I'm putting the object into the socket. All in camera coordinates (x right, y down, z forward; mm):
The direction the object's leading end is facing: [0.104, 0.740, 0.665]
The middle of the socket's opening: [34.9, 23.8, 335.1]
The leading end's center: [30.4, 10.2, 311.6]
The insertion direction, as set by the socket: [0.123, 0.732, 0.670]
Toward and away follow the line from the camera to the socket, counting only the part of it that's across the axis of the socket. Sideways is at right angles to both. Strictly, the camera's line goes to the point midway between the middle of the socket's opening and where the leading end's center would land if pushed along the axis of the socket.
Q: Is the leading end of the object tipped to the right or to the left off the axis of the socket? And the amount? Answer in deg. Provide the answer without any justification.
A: left, 1°

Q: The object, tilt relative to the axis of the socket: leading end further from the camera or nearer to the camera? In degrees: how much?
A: nearer, 1°

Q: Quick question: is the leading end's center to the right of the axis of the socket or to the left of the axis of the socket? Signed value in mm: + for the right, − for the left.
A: -1

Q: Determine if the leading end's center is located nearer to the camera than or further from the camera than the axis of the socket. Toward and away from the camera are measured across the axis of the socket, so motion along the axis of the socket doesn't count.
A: nearer
